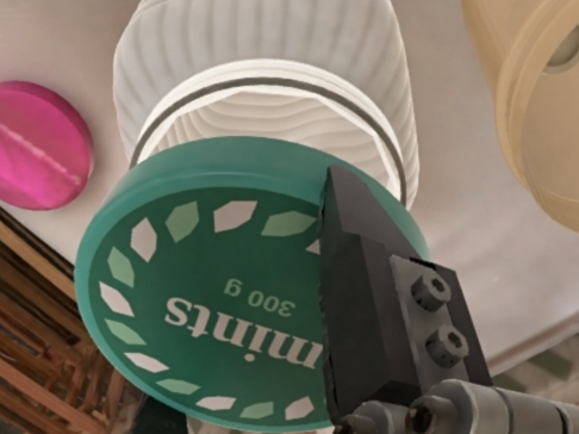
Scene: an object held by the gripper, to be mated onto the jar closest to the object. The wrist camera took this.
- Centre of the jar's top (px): (265, 205)
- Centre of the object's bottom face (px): (256, 291)
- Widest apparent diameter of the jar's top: 280 px
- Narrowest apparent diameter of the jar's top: 222 px
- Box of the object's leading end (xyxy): [89, 136, 435, 401]
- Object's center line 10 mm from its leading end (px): (249, 319)
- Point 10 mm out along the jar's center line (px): (264, 226)
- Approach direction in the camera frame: [0.08, -0.49, 0.87]
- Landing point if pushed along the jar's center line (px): (264, 194)
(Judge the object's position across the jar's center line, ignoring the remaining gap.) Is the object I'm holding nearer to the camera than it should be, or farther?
It's nearer than it should be.
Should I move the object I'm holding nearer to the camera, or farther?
I should move it farther.
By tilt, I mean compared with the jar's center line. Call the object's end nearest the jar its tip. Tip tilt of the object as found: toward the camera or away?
As found, the tip is tilted 3° away from the camera.
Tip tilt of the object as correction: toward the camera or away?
As correction, the tip should be tilted 3° toward the camera.
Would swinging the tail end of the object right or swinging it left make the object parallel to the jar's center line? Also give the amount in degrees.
6° right
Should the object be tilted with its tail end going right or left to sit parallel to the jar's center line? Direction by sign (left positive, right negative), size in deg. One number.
-6
